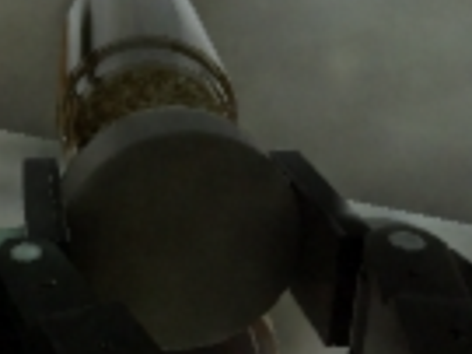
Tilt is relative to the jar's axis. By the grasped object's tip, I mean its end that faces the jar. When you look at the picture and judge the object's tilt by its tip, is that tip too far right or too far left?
The tip is too far left.
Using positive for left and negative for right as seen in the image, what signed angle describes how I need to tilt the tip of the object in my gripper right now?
-6.7°
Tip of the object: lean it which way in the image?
Right
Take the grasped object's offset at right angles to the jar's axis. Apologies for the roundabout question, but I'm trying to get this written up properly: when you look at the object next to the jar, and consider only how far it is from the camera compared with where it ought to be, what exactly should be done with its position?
Move it closer to the camera
